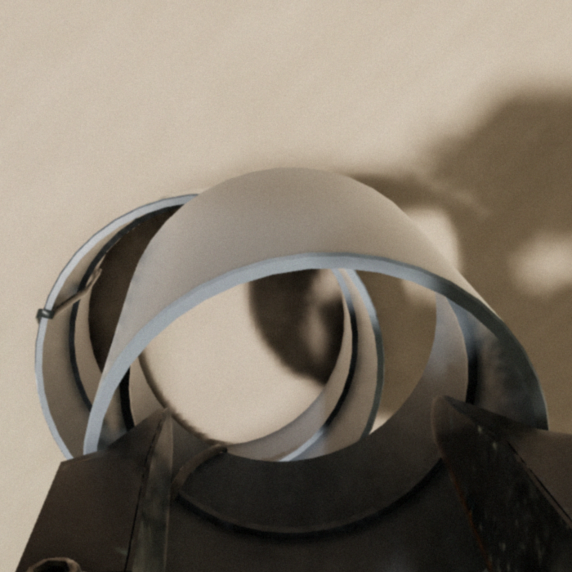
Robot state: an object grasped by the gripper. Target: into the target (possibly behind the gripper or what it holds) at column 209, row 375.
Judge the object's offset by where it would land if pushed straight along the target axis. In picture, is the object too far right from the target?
Yes
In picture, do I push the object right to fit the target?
No
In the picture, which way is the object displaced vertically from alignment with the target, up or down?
Up
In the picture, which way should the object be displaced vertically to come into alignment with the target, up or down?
Down
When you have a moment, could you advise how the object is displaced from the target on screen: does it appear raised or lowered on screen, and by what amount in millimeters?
Raised, 16 mm
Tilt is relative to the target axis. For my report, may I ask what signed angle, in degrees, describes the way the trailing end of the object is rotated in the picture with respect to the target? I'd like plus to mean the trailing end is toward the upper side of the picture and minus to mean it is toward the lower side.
-10°
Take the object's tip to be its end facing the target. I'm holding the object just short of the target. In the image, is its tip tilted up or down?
Up
